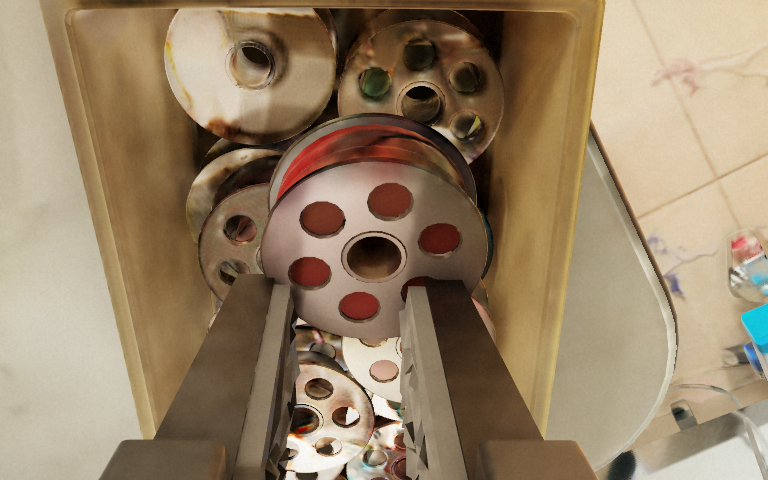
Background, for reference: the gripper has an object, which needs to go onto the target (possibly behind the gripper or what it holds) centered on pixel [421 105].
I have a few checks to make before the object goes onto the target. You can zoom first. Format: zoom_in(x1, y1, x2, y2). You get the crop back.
zoom_in(130, 0, 530, 400)
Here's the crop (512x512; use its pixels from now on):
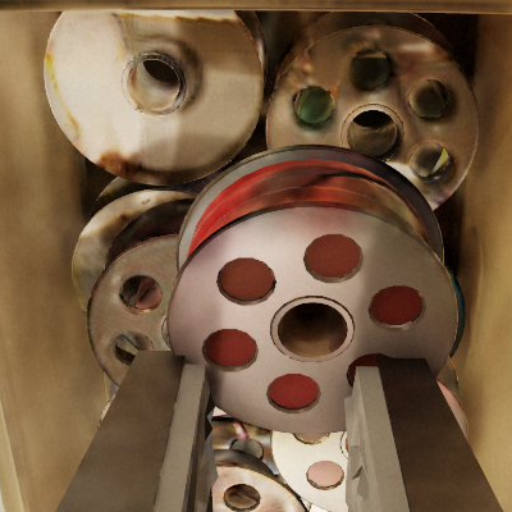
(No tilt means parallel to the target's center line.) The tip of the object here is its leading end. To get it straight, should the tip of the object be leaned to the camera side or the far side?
Lean it 6.2° to the far side.
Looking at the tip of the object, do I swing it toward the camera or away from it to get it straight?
Away
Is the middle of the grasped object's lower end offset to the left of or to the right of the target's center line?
left
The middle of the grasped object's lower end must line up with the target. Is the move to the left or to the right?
right
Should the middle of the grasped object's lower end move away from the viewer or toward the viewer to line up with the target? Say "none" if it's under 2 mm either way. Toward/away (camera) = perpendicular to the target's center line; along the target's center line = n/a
toward
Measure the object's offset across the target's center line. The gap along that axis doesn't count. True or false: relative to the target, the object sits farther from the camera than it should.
True
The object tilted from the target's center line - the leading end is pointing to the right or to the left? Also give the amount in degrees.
left, 1.3°
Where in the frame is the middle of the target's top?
(372, 134)
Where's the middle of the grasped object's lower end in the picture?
(310, 261)
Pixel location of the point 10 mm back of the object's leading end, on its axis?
(312, 323)
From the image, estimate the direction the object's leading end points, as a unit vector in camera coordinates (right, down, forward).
[-0.03, -0.60, 0.80]
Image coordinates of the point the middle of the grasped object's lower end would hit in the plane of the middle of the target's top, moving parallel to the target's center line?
(312, 159)
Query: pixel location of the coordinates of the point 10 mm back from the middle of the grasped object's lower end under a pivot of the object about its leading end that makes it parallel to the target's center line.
(309, 313)
